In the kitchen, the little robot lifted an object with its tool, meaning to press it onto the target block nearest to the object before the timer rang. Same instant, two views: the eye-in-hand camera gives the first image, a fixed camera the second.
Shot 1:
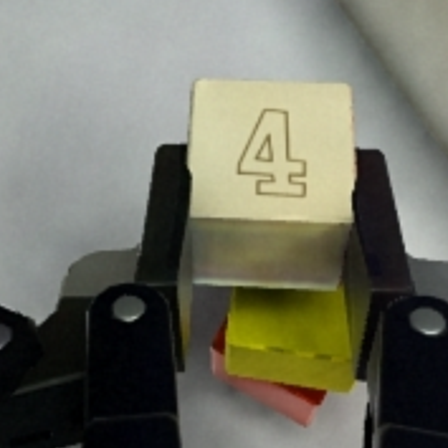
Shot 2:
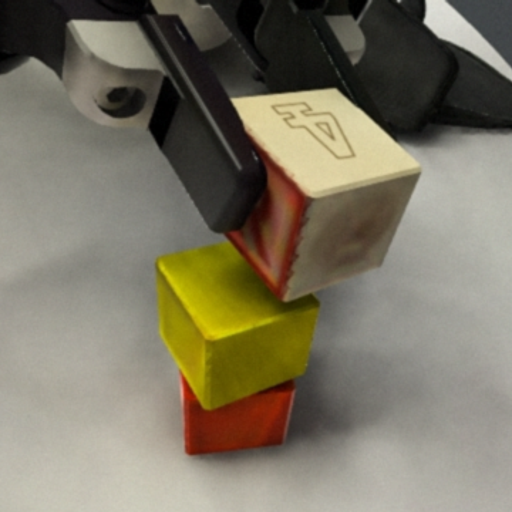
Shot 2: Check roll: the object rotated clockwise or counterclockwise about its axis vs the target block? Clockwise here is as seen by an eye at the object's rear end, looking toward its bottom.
counterclockwise

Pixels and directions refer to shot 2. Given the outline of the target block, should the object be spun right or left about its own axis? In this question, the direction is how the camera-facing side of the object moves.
left

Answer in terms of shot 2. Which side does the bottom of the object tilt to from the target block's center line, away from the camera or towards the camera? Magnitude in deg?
4° away

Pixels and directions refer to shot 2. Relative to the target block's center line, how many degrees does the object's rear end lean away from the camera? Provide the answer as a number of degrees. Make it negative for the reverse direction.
-4

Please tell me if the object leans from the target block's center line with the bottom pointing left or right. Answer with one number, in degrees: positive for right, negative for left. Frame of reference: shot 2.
-4
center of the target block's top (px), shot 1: (304, 285)
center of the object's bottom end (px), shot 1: (264, 222)
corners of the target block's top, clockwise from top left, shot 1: (244, 210), (381, 229), (371, 367), (224, 343)
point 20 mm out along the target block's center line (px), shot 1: (314, 251)
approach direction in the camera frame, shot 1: [0.06, 0.45, 0.89]
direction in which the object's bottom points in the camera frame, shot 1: [0.06, 0.54, 0.84]
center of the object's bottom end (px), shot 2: (297, 242)
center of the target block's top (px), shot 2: (239, 279)
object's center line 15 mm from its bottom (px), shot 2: (311, 190)
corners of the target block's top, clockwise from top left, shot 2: (152, 254), (265, 231), (324, 304), (207, 340)
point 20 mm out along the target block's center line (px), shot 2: (244, 211)
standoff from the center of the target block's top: 14 mm
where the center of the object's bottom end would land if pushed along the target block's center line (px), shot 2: (290, 287)
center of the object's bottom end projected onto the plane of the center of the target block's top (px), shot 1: (261, 247)
